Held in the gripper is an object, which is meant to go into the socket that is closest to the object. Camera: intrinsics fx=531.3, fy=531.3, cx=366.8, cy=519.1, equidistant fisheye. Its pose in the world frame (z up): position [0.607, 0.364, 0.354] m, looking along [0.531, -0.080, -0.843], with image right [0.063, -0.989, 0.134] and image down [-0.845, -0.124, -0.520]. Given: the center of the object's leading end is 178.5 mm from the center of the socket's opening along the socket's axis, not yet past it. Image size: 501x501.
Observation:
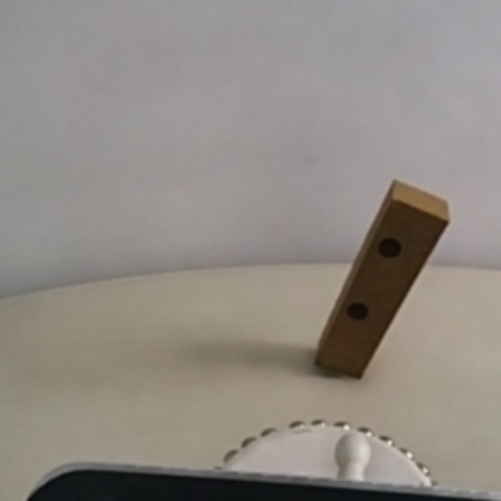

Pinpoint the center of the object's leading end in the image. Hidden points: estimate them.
(353, 434)

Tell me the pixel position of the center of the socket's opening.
(389, 248)

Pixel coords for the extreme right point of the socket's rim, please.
(401, 249)

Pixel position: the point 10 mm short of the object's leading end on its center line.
(351, 454)

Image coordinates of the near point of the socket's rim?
(390, 238)

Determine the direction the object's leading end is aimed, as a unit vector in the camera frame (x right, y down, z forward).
[0.06, -0.93, 0.35]

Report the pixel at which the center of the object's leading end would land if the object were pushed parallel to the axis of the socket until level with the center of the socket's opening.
(375, 239)

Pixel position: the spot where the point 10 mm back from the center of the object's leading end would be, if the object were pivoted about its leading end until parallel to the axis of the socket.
(351, 452)

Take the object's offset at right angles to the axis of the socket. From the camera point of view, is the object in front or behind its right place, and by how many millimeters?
In front, 6.1 mm

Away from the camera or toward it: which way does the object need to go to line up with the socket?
away

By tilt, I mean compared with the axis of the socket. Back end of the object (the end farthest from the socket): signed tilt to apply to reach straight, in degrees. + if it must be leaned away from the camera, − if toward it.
-12°

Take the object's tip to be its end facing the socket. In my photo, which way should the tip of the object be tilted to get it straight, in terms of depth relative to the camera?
Away from the camera

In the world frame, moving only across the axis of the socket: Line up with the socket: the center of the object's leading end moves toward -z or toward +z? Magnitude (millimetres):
5.4 mm -z

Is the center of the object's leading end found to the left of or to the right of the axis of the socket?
left

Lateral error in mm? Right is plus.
-10.0 mm

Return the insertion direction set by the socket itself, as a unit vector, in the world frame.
[1.00, 0.00, 0.00]
